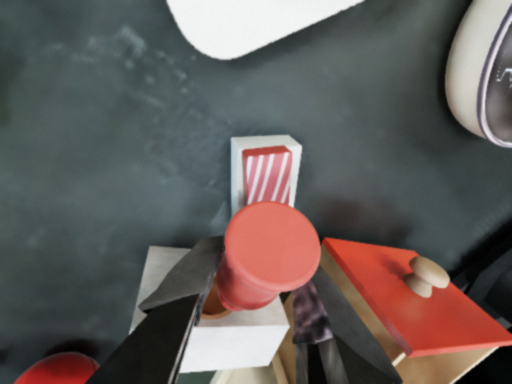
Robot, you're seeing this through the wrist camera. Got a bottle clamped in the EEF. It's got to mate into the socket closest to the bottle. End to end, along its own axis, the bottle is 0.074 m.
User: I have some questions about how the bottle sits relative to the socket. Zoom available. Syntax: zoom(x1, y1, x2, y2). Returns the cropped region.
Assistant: zoom(80, 104, 360, 384)
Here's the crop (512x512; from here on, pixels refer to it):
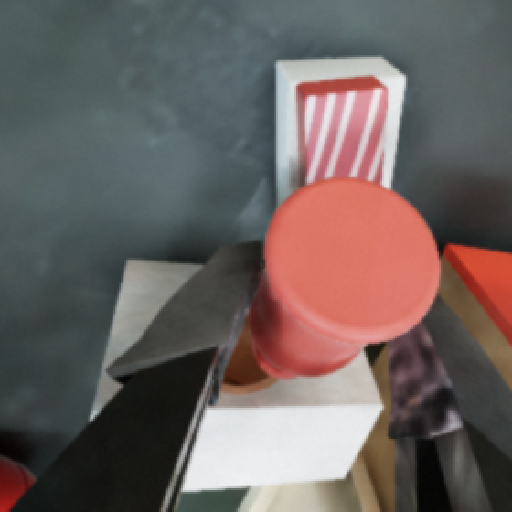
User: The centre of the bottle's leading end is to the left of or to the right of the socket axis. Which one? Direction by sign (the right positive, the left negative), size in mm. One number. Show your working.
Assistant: Leading end at (285, 343), socket at (237, 344)
Gap along the axis ≈ 14.1 mm
Pushed straight in, it lands at (274, 374)
Its miss has a component of 44.6 px to the right
Scale that way ≈ 3.09 px/mm
Offset = 44.6 / 3.09 = 14.4 mm
Answer: +14.4
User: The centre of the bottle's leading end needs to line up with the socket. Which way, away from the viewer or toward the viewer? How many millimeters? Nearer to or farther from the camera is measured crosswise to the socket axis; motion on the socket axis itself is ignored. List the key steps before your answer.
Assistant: Leading end at (285, 343), socket at (237, 344)
Gap along the axis ≈ 14.1 mm
Pushed straight in, it lands at (274, 374)
Its miss has a component of 16.6 px toward the viewer
Scale that way ≈ 2.62 px/mm
Offset = 16.6 / 2.62 = 6.3 mm
Answer: away, 6.3 mm
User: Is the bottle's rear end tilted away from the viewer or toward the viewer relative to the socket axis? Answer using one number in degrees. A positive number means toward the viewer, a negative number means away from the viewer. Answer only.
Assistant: +28
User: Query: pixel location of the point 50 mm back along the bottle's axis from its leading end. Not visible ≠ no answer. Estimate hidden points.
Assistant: (325, 290)
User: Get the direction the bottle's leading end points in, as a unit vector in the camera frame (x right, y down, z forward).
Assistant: [-0.24, 0.55, 0.80]
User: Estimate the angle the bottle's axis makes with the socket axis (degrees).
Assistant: 28 degrees
